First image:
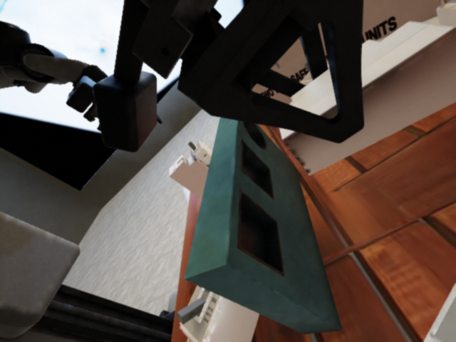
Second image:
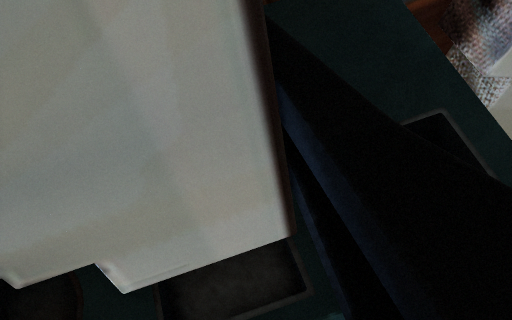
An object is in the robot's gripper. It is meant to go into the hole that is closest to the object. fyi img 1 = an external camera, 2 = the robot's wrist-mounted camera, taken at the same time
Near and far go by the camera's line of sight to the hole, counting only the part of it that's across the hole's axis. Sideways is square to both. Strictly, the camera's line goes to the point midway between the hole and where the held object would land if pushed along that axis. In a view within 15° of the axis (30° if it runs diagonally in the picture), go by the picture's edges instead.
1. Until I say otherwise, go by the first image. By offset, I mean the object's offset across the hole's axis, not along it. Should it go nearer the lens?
No
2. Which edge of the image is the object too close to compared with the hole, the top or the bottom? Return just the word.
top
